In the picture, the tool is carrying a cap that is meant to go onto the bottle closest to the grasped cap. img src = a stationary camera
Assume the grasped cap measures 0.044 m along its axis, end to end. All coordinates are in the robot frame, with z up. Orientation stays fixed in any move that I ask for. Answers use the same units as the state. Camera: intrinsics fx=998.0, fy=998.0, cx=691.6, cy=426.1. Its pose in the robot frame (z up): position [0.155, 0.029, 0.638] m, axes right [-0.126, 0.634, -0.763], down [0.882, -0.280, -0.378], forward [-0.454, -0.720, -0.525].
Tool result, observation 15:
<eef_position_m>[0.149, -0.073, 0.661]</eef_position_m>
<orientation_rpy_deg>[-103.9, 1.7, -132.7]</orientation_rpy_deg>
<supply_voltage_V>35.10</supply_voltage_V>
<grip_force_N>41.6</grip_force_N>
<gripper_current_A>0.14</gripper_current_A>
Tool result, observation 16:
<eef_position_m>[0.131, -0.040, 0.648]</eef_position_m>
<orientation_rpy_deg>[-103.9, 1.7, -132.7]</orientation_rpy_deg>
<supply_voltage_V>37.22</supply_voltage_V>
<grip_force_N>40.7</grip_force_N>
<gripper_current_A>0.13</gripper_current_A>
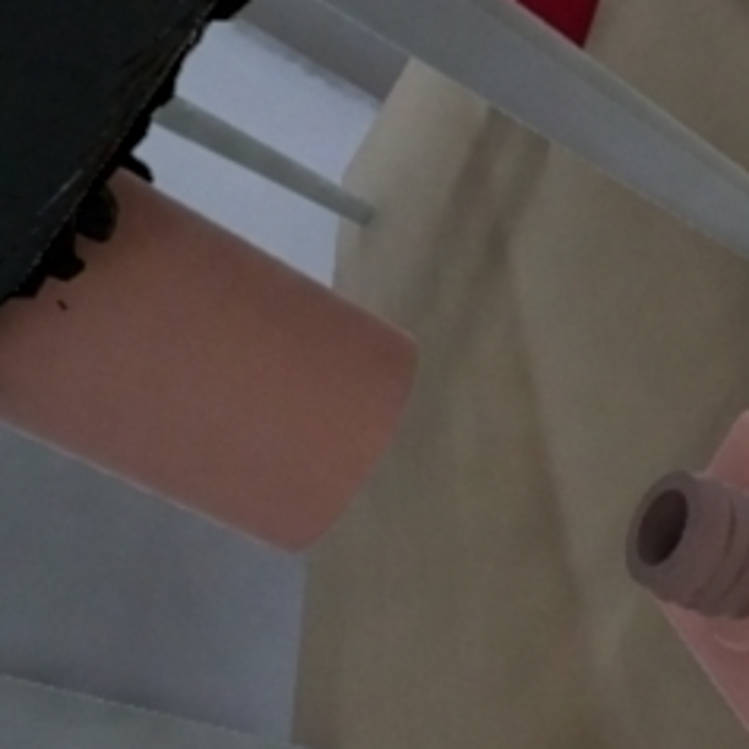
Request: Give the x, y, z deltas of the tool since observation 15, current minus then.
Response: [-0.018, 0.033, -0.013]
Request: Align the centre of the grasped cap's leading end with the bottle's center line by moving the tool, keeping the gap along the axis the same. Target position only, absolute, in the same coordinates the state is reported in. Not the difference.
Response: [0.129, -0.038, 0.648]
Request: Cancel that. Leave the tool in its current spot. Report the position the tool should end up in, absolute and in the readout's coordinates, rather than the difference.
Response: [0.131, -0.040, 0.648]
